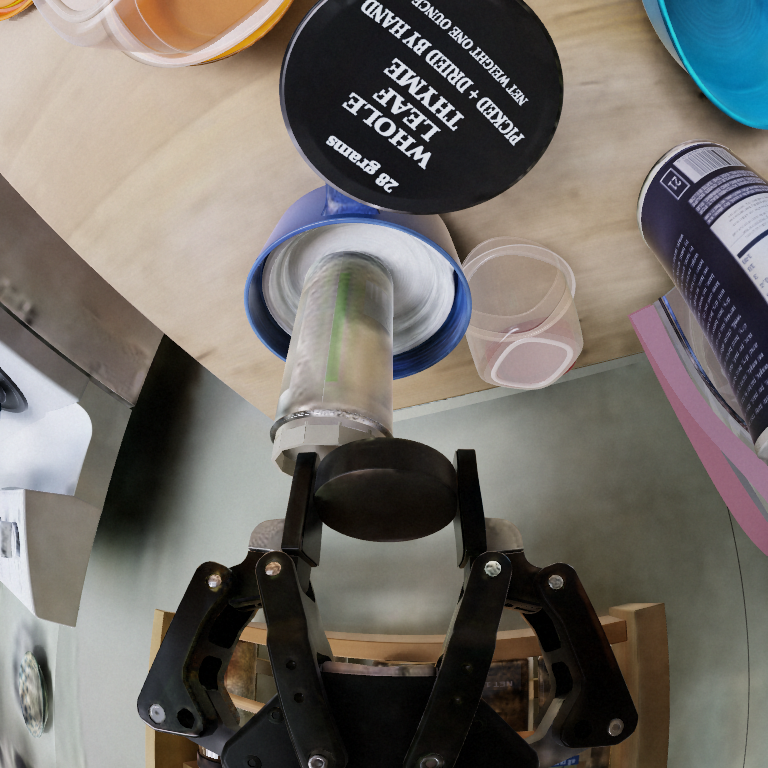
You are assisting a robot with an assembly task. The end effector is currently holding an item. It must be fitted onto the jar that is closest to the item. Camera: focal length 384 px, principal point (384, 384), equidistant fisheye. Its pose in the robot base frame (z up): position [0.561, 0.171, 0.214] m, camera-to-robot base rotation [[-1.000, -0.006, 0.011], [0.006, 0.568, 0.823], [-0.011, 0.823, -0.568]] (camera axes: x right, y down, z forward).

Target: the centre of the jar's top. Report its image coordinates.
(329, 468)
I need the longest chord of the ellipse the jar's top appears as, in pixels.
116
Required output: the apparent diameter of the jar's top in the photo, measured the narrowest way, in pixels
43
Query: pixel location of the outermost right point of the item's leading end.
(455, 485)
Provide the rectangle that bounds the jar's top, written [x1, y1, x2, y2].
[272, 442, 387, 487]
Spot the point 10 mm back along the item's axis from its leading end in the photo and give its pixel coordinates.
(385, 506)
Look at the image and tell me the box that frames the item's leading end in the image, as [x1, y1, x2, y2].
[316, 436, 456, 516]
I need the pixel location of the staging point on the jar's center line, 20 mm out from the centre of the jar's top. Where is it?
(325, 519)
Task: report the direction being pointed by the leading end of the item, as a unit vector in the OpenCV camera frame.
[0.02, -0.65, 0.76]
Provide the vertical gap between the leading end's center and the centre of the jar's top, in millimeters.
6
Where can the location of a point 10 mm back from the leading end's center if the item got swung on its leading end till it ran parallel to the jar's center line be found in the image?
(386, 509)
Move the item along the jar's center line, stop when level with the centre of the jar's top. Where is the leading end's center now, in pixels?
(386, 466)
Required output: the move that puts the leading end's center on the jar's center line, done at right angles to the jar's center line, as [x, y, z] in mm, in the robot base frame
[21.3, 3.0, 0.0]
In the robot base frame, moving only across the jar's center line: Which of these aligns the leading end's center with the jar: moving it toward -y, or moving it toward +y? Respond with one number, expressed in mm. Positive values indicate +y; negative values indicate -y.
3
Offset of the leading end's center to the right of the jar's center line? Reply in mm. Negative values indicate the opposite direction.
21
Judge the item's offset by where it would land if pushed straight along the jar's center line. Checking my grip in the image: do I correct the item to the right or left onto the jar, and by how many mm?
Left, 21 mm
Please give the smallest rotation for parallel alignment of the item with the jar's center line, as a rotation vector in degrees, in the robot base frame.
[-15, 0, 0]
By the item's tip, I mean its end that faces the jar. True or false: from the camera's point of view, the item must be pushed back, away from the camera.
True
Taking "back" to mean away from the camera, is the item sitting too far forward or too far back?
too far forward
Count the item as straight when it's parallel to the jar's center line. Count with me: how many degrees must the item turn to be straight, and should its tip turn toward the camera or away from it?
14 degrees, toward the camera.
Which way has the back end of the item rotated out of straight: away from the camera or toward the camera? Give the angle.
Toward the camera, 14°
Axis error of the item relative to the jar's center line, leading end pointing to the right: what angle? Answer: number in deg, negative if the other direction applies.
2
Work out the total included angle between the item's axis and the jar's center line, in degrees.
15
